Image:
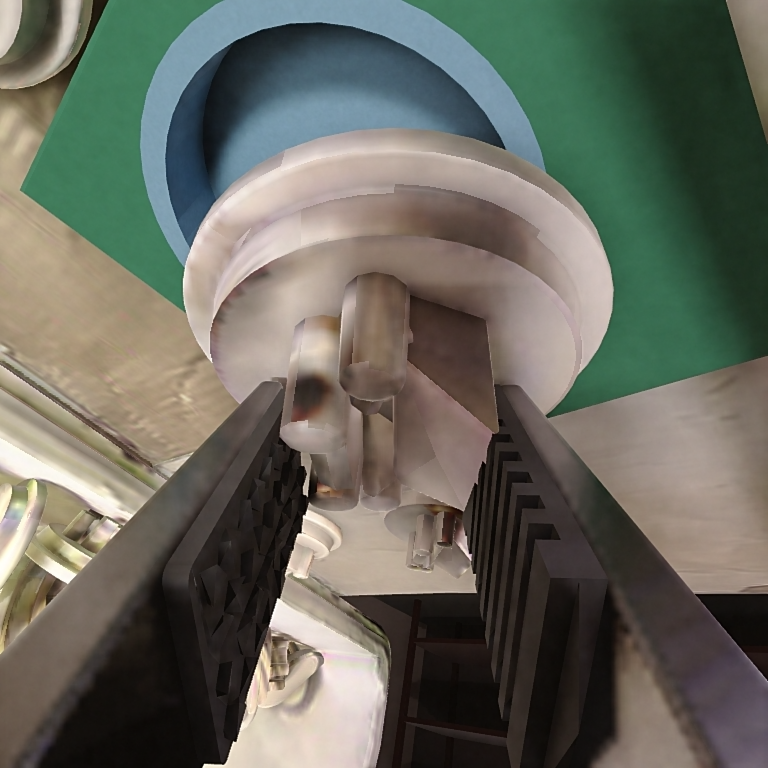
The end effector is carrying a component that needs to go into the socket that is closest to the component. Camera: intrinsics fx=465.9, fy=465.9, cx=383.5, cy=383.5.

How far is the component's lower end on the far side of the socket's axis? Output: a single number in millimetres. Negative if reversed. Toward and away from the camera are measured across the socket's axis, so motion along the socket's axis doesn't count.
-4.7
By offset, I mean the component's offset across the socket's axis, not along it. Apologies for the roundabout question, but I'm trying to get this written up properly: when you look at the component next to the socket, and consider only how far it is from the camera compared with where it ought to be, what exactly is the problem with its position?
It's too close to the camera
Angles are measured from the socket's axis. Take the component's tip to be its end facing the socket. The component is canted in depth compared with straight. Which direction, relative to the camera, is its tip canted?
Toward the camera
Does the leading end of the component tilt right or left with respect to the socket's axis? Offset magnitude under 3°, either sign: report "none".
Left
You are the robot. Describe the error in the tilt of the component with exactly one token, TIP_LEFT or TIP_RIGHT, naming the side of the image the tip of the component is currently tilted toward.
TIP_LEFT
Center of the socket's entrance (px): (339,238)
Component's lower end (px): (395,323)
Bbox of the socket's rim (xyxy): [166, 22, 522, 358]
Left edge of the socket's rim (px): (165,174)
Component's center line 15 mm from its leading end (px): (392,397)
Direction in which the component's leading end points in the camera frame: [0.04, -0.83, 0.56]
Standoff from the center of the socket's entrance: 23.4 mm
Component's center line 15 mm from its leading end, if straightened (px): (378,390)
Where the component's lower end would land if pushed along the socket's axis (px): (414,245)
